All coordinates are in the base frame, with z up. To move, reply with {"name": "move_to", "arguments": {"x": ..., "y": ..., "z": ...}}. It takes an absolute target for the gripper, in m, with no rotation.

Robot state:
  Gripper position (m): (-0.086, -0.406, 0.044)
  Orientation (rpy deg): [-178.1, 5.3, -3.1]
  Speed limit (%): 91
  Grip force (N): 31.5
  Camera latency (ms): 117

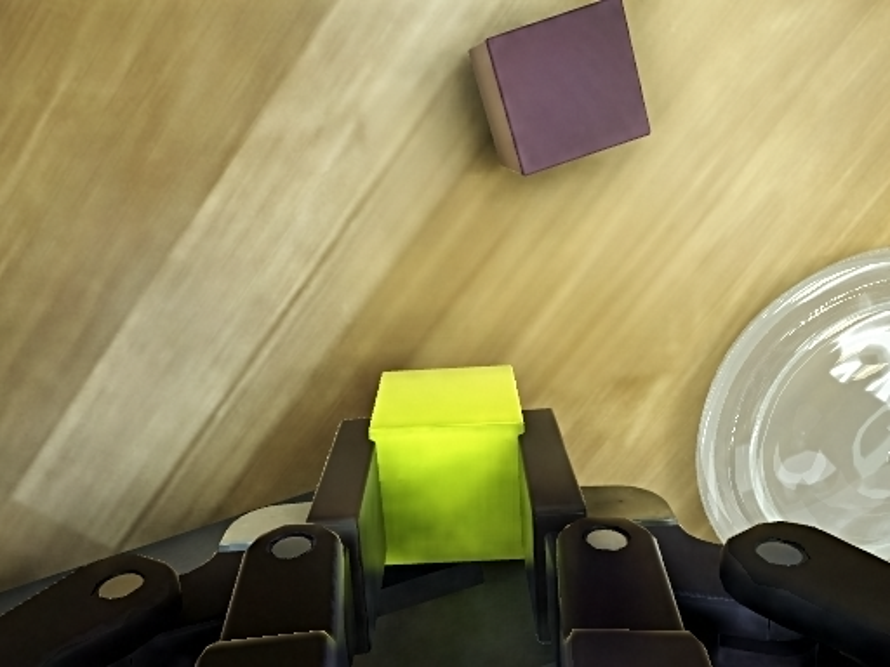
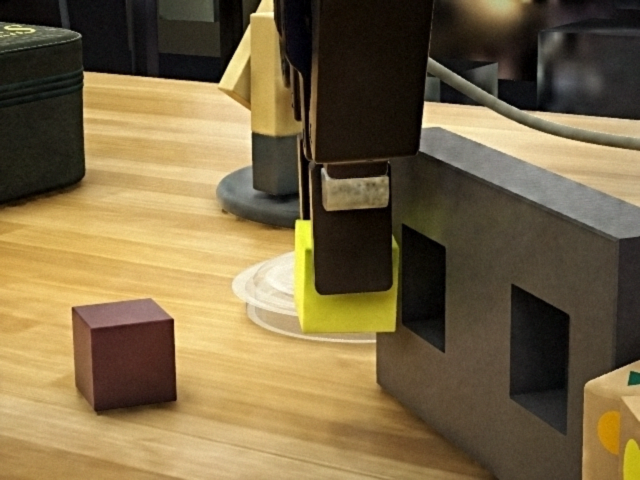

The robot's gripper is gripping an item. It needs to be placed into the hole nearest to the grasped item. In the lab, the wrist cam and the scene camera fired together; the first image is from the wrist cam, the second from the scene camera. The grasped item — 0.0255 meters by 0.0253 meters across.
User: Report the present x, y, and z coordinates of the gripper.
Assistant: (-0.086, -0.406, 0.044)
